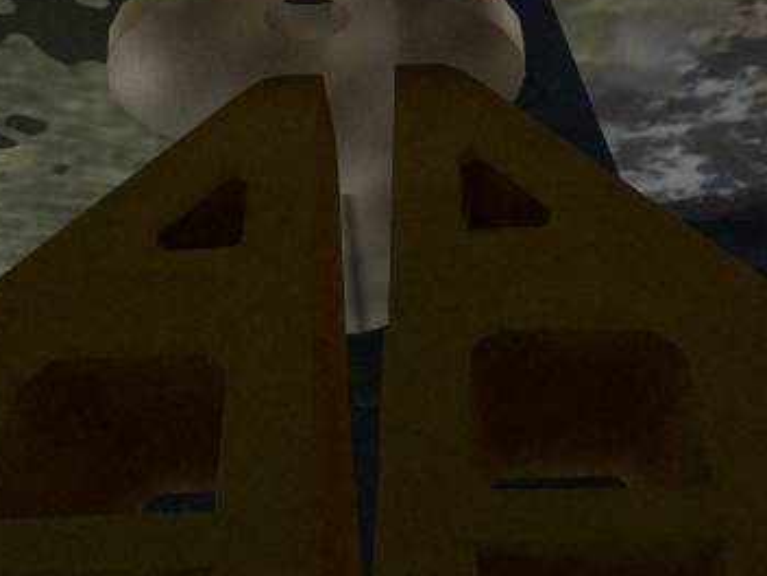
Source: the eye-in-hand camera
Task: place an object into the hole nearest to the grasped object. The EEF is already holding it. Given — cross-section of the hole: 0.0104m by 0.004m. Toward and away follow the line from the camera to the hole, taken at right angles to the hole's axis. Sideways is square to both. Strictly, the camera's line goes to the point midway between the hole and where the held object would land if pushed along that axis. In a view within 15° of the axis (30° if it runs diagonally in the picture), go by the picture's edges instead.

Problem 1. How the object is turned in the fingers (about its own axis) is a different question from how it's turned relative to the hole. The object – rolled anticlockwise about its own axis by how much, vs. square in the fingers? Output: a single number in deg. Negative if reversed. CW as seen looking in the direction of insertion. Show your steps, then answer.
Across its leading end, its midline runs from x=329, y=321 to x=381, y=320
Square in the fingers, that would run from x=329, y=321 to x=381, y=320
So it's rolled about 0°
Final answer: 0

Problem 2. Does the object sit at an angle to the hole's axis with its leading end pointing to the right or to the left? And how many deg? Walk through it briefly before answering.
Leading end at x=355, y=320
50 mm back along its center line: x=316, y=57
If it were straight, that would be at x=220, y=67
The difference has a component of 88.7 px to the right
At about 16.72 px/mm, that's 88.7 / 16.72 = 5.3 mm
Its tail end leans asin(5.3 / 50) = 6° that way, so its leading end points to the left
Final answer: left, 6°

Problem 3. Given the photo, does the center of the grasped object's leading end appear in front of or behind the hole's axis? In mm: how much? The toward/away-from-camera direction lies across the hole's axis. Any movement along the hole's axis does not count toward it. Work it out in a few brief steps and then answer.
Leading end at x=355, y=320, hole at x=393, y=386
Gap along the axis ≈ 18.3 mm
Pushed straight in, it lands at x=386, y=379
Its miss has a component of 9.6 px away from the viewer
Scale that way ≈ 10.14 px/mm
Offset = 9.6 / 10.14 = 0.9 mm
Final answer: behind, 0.9 mm
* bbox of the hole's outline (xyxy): [339, 365, 448, 407]
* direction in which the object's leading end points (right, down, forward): [0.05, 0.43, 0.90]
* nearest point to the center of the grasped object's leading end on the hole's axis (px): x=363, y=328
